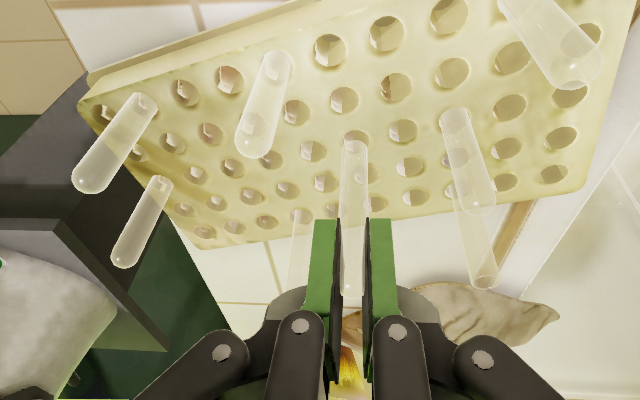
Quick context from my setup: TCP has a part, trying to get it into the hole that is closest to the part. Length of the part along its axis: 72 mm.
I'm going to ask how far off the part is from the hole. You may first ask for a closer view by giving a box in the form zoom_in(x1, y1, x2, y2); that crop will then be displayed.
zoom_in(300, 110, 410, 220)
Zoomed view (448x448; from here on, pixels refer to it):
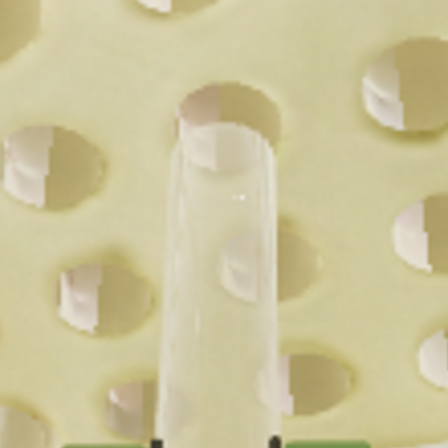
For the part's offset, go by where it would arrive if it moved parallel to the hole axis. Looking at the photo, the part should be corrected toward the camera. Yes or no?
Yes
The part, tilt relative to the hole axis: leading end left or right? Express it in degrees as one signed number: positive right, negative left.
0
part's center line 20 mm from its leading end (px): (220, 289)
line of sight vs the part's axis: 40°
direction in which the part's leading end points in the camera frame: [0.07, -0.74, 0.67]
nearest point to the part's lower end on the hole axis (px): (226, 147)
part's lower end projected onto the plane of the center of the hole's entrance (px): (222, 141)
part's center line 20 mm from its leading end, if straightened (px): (220, 288)
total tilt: 0°
